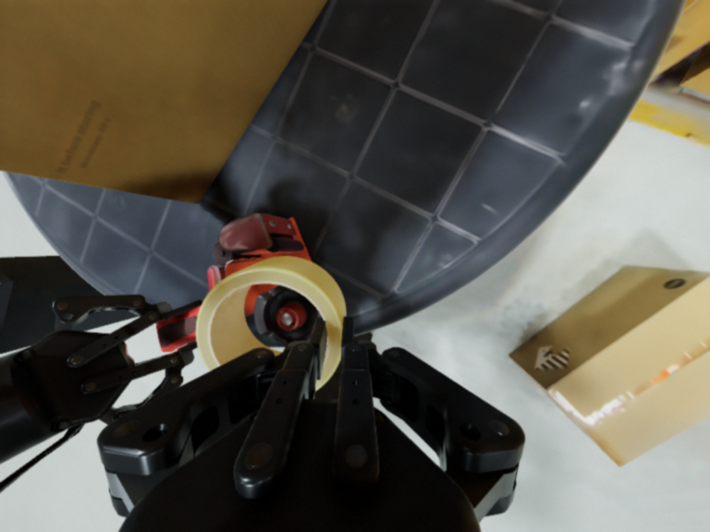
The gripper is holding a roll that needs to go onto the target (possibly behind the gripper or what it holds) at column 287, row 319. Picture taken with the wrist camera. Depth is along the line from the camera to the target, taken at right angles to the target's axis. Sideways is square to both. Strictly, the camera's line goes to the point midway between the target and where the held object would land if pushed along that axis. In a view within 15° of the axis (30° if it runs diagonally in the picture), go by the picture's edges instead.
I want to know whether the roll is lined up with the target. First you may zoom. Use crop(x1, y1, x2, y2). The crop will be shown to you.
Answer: crop(210, 220, 400, 410)
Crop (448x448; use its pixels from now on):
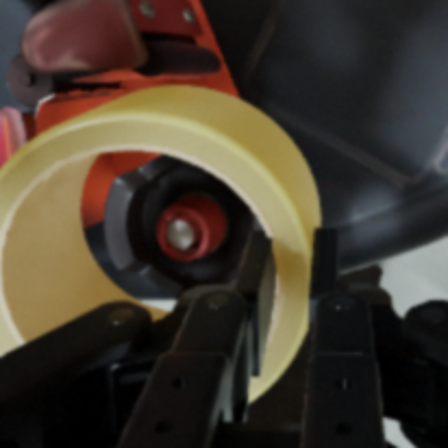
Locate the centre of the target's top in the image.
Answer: [182, 234]
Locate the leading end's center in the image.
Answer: [186, 217]
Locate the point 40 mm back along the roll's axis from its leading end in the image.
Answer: [150, 268]
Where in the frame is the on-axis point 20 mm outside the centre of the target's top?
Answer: [156, 251]
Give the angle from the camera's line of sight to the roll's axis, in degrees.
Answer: 26 degrees
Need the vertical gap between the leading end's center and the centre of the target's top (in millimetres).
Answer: 10.3 mm
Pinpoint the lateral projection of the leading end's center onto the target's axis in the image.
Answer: [169, 242]
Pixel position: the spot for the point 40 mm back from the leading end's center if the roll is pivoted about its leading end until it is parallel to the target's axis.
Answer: [124, 254]
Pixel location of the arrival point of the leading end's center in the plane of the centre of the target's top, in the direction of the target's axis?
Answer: [198, 210]
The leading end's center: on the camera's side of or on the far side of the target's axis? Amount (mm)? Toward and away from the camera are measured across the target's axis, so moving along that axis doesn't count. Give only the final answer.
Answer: Camera's side, 11.0 mm
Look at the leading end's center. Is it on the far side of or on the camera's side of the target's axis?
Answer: Camera's side
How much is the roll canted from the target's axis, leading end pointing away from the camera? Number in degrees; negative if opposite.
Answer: +6
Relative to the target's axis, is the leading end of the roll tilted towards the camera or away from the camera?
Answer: Away
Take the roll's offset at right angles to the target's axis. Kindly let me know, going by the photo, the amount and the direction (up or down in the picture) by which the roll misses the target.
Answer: Up, 4.6 mm
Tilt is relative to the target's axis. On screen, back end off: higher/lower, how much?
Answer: Lower, 11°
